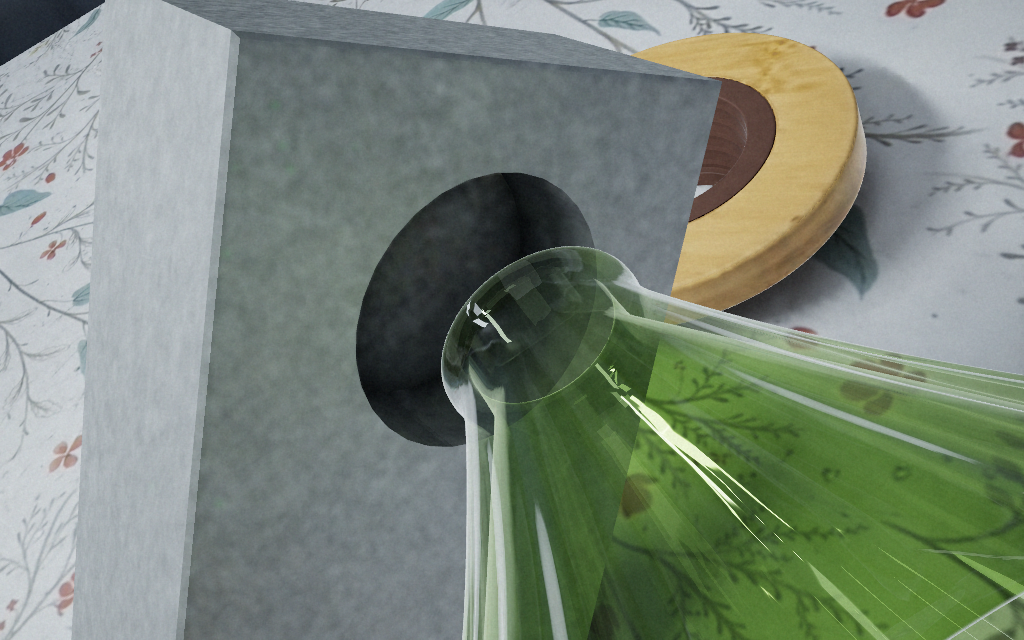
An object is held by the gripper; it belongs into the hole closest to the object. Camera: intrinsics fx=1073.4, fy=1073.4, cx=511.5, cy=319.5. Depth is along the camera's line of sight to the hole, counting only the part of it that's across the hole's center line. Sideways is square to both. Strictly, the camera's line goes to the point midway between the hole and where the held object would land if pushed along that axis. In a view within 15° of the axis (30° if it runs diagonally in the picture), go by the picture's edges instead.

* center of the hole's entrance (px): [485, 314]
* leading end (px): [539, 335]
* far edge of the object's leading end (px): [601, 374]
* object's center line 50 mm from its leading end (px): [746, 609]
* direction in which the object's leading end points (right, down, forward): [-0.42, -0.57, 0.71]
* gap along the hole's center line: 6 mm
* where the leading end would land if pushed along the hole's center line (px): [515, 320]
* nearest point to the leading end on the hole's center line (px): [509, 329]

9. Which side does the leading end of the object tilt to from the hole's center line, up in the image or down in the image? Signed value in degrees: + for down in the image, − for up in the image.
-15

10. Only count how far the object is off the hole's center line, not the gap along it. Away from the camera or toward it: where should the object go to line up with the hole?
Toward it

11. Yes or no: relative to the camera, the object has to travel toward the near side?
Yes

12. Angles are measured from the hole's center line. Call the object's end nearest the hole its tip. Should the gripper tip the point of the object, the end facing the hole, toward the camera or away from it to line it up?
Toward the camera

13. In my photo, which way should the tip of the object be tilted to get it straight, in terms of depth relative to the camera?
Toward the camera
